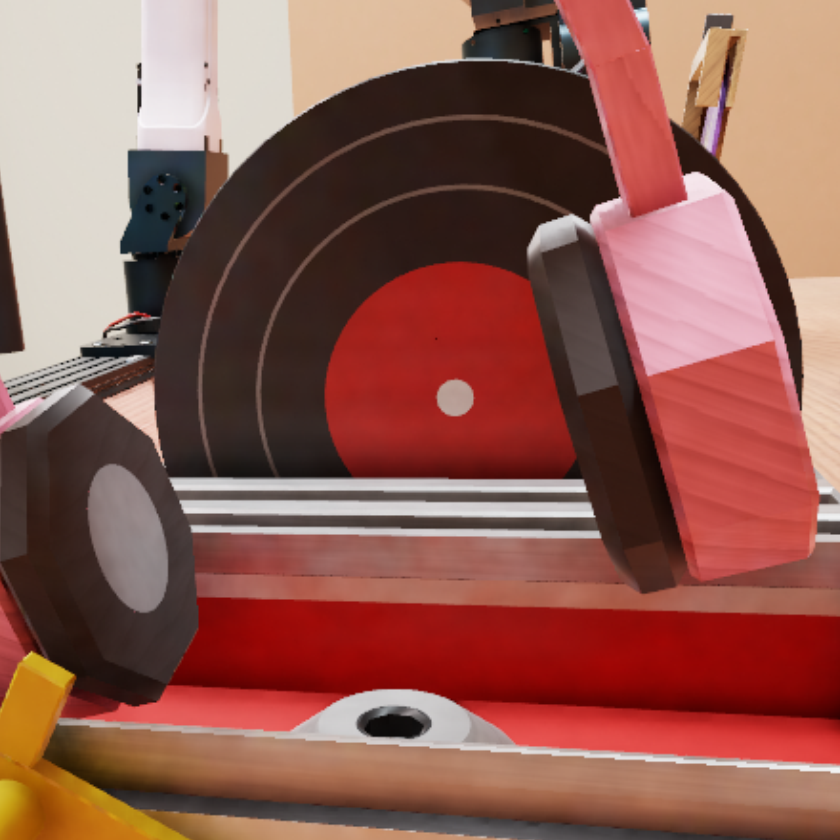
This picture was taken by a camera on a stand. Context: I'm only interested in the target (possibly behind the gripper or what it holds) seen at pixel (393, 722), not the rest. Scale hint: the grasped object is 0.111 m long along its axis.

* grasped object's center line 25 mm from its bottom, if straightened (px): (383, 445)
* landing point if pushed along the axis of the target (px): (392, 724)
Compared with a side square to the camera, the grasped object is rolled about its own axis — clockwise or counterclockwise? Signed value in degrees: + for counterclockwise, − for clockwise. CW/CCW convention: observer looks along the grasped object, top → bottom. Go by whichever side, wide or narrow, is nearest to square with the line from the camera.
-17
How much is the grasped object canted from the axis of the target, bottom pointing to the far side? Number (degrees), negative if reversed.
5
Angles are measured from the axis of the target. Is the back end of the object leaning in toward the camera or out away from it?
toward
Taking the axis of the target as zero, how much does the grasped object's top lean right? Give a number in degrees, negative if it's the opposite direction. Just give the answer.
-17
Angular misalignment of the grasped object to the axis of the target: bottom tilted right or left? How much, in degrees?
17 deg right
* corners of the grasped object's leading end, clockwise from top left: (90, 657), (781, 490), (820, 561), (37, 733)
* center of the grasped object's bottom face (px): (389, 618)
